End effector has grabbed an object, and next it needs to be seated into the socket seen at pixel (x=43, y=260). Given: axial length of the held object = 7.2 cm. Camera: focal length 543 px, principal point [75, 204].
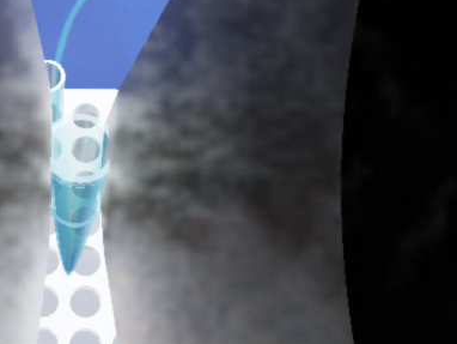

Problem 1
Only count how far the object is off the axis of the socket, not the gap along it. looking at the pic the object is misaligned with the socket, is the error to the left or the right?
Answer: to the right
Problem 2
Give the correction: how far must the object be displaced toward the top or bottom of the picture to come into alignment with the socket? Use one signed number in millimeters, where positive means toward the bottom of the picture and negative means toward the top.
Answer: -4.0 mm
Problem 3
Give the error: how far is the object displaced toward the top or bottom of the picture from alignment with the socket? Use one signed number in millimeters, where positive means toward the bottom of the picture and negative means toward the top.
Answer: +4.0 mm
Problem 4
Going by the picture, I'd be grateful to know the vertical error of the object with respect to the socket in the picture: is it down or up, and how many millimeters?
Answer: Down, 4.0 mm
